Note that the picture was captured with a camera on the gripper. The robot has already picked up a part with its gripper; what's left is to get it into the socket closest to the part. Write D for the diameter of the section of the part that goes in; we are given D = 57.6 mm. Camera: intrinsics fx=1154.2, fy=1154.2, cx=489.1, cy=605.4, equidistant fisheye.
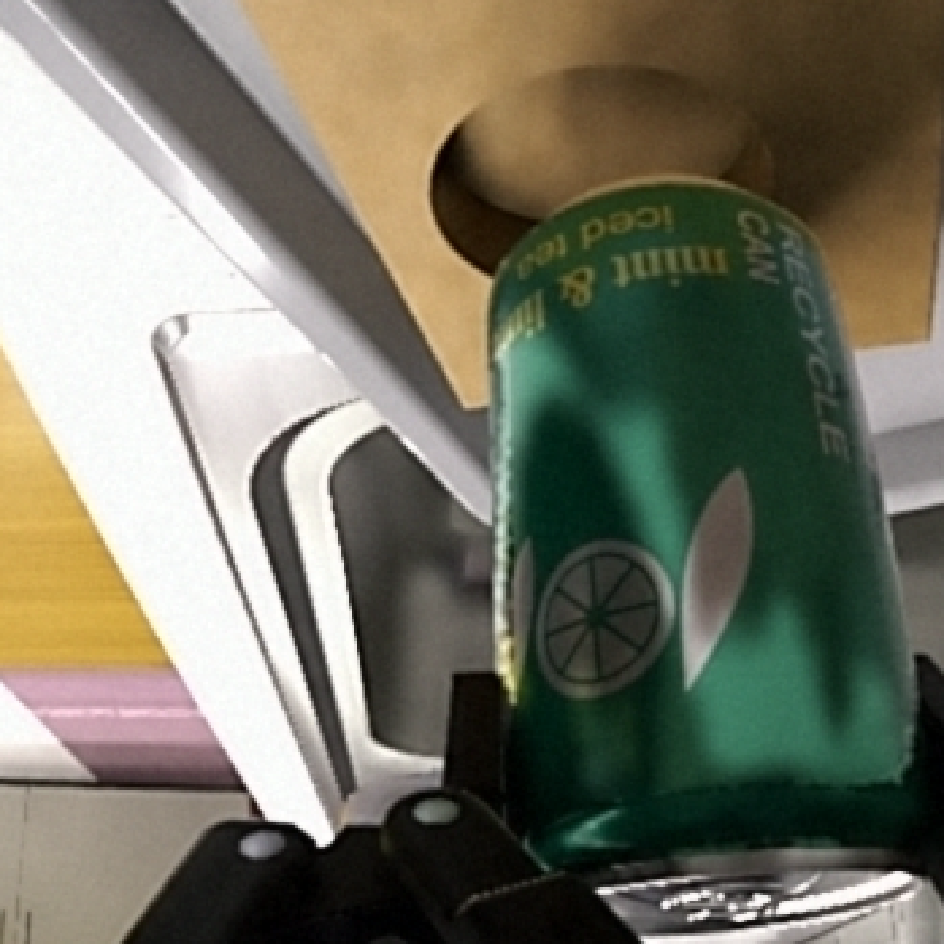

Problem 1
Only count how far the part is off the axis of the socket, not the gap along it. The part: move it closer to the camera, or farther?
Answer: Closer
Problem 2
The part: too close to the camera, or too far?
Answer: Too far
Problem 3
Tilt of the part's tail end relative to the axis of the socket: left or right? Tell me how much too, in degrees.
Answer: 0°
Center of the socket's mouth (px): (602, 194)
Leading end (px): (656, 267)
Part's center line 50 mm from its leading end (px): (690, 531)
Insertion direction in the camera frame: [-0.02, -0.92, 0.40]
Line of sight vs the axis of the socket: 46°
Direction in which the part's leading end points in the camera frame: [-0.03, -0.92, 0.40]
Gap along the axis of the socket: 14.2 mm
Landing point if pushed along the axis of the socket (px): (648, 206)
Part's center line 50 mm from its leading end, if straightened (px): (687, 531)
